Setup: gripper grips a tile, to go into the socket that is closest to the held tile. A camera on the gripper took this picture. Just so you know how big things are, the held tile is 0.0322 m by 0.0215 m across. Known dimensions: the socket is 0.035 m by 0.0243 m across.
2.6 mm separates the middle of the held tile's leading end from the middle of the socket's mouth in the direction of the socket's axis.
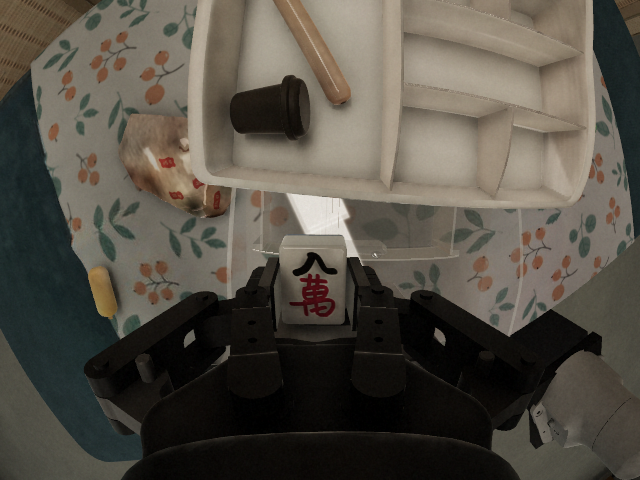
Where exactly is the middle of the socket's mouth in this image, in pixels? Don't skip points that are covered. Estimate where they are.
(334,316)

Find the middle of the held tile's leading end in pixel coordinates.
(314,315)

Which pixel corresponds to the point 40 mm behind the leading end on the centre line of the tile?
(313,245)

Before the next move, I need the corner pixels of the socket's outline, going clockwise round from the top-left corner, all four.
(303,307), (361,307), (368,325), (302,325)

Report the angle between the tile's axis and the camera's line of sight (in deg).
60°

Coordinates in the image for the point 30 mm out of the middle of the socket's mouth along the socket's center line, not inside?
(336,264)

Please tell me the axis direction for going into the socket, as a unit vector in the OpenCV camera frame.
[-0.02, 0.98, 0.18]

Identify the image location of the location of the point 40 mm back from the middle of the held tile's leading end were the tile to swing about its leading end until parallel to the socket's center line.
(315,243)

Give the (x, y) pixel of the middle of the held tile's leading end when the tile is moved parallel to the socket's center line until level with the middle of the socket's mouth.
(313,319)

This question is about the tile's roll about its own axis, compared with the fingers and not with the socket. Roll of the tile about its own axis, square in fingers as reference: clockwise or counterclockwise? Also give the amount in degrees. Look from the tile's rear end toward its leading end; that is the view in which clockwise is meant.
clockwise, 2°

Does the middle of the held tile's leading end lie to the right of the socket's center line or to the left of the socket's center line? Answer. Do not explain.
left

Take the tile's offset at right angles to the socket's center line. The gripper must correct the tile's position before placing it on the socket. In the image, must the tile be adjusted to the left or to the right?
To the right

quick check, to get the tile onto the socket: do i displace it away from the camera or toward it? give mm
away from the camera, 5.4 mm

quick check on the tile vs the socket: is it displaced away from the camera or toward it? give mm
toward the camera, 5.4 mm

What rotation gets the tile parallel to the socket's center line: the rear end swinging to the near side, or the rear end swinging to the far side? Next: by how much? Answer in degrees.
far side, 5°

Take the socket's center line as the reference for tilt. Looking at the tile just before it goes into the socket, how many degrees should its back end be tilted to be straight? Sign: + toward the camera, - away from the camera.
-5°

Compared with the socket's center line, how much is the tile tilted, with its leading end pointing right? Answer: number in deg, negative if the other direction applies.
+1
